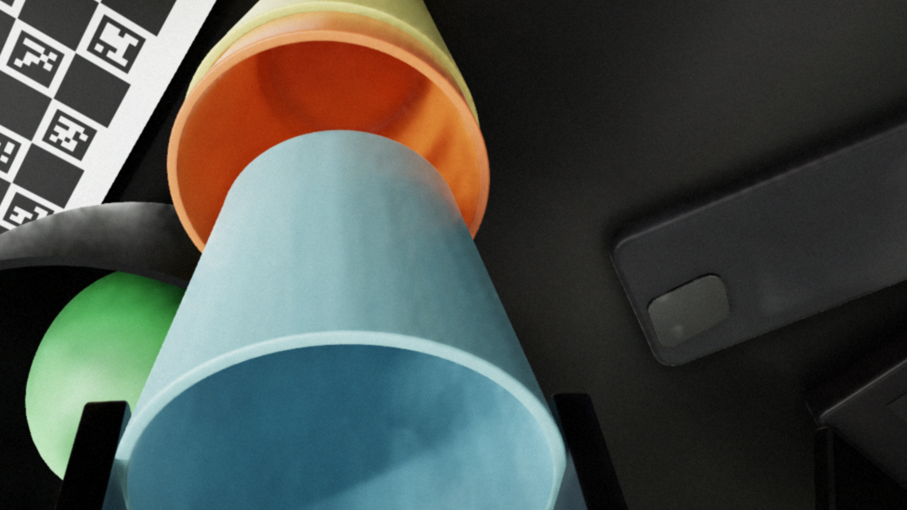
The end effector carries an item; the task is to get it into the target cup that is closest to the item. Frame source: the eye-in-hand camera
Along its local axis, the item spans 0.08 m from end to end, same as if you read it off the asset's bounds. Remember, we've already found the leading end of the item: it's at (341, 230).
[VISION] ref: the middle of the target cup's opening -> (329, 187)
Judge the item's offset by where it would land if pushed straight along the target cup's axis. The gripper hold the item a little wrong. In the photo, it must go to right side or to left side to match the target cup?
Left side

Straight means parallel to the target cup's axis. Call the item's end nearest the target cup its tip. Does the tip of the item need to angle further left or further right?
Further right

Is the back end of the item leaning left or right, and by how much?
Right, 4°

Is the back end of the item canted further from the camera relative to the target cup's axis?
yes

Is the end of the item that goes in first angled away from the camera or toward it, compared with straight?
toward

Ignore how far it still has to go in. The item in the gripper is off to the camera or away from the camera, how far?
Away from the camera, 9 mm.

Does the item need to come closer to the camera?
Yes.

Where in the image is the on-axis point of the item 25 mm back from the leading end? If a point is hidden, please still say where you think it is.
(342, 296)

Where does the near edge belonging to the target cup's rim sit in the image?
(345, 42)

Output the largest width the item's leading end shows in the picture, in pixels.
235

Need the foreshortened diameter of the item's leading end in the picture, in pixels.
191

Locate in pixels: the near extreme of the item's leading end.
(354, 127)

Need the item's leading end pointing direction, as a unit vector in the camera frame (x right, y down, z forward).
[-0.07, -0.63, 0.78]

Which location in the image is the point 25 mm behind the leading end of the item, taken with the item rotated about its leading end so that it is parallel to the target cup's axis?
(335, 291)

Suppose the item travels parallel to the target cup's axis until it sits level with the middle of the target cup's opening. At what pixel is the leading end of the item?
(342, 221)

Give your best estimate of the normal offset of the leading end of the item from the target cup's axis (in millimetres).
10

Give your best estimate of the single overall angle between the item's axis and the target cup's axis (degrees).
4
